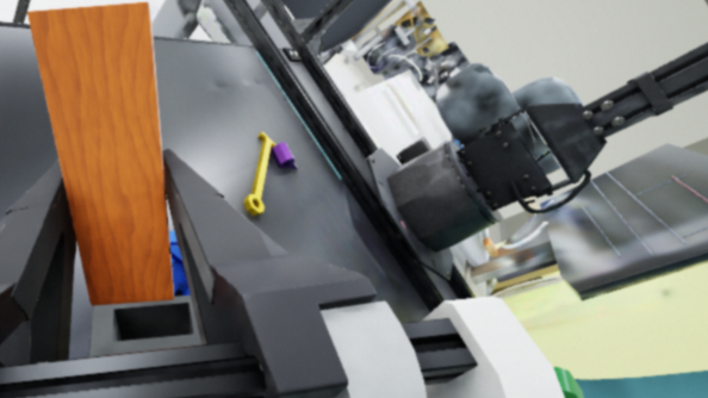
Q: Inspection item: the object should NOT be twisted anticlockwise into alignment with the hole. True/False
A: False

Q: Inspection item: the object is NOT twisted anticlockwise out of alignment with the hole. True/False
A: True

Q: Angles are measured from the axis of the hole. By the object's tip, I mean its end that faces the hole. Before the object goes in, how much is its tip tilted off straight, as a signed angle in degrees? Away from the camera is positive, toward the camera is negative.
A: -21°

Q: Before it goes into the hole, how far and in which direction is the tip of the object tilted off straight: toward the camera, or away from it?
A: 21° toward the camera

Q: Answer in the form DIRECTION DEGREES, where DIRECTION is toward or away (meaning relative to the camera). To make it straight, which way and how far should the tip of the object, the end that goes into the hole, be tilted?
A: away 21

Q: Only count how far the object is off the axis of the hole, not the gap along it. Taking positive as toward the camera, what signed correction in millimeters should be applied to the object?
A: -8 mm

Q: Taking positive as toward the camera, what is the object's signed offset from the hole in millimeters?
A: +8 mm

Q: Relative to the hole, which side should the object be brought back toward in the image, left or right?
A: Right
